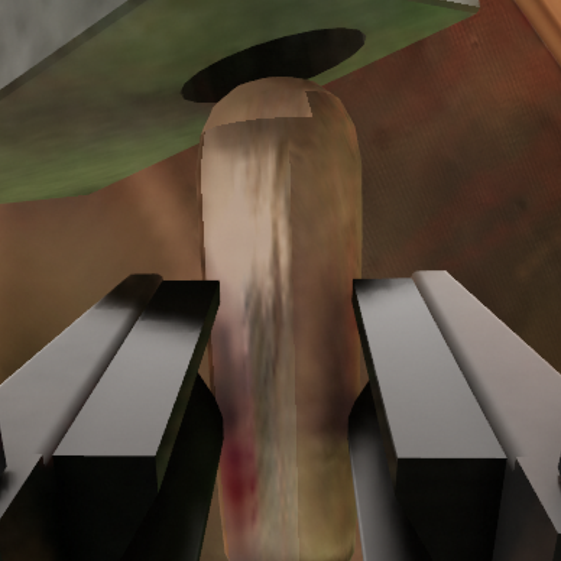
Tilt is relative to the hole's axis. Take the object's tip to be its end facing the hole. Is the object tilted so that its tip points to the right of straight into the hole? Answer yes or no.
yes

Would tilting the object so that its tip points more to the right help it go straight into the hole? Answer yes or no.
no

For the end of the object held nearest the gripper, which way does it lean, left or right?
left

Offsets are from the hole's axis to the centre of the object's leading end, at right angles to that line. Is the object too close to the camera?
No.
